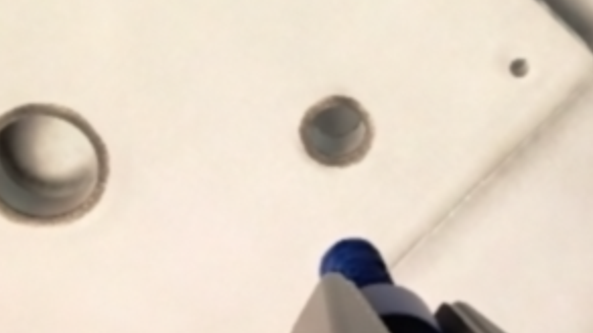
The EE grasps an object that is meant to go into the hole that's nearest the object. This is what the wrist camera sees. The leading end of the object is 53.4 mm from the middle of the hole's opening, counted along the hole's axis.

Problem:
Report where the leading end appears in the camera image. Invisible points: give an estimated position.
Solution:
(350, 267)
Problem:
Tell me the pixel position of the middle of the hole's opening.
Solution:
(337, 132)
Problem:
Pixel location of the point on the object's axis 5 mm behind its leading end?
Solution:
(356, 282)
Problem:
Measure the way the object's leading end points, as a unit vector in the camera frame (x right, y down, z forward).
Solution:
[-0.17, -0.12, 0.98]
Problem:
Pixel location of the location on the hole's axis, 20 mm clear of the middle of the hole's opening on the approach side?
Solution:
(341, 183)
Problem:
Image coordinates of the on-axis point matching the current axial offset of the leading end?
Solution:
(351, 300)
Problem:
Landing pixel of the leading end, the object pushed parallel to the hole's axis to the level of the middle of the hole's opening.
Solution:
(336, 106)
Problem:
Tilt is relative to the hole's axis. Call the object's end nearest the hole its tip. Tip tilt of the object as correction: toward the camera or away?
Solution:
As correction, the tip should be tilted 7° toward the camera.
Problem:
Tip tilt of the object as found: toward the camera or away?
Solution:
As found, the tip is tilted 7° away from the camera.
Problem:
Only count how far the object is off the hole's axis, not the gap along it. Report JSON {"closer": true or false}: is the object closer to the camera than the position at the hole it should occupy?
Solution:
{"closer": true}
